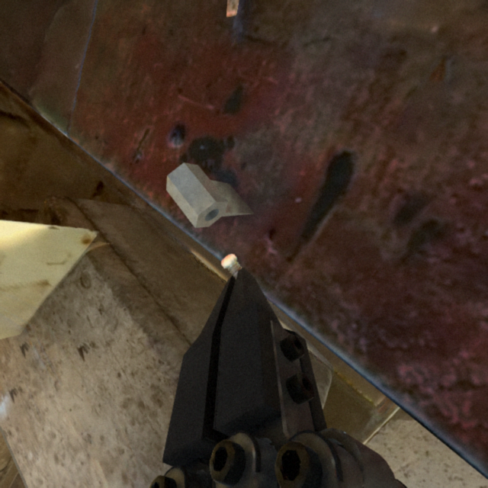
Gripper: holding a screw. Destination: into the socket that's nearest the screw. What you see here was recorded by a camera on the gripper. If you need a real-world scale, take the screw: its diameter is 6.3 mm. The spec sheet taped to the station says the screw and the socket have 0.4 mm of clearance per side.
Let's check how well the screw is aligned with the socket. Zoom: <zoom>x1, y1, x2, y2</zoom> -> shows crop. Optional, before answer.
<zoom>150, 200, 250, 300</zoom>
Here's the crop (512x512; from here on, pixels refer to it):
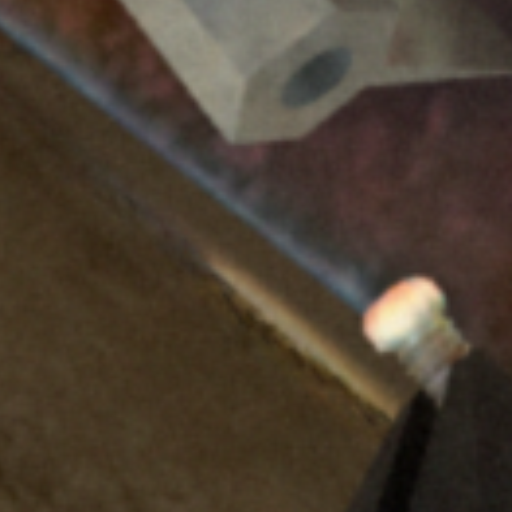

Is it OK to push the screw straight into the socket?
No. Tilt the screw's rear end 7° towards the camera, pivoting on its leading end. Move the screw 0.60 cm right and 0.27 cm away from the camera. Then guide it straight in.
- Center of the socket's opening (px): [316, 78]
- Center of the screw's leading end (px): [388, 294]
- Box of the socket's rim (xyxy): [280, 47, 352, 108]
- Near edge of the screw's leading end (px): [383, 289]
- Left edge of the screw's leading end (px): [355, 321]
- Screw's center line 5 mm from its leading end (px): [429, 346]
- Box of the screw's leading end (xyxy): [355, 268, 421, 321]
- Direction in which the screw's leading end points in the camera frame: [-0.62, -0.77, 0.17]
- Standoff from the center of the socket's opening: 1.90 cm
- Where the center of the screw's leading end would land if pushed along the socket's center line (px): [248, 112]
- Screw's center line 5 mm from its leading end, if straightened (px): [428, 345]
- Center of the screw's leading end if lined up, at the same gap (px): [456, 254]
